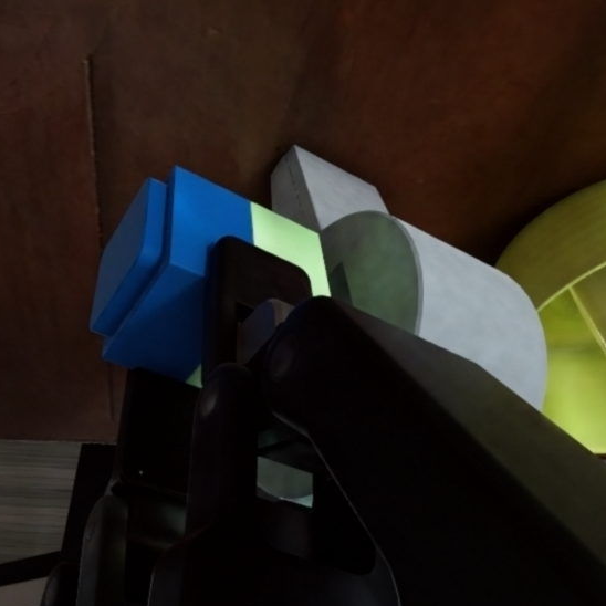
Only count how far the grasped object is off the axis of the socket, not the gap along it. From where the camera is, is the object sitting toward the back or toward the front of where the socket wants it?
front
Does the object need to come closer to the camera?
No.
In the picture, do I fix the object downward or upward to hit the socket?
Fix it downward in the picture.
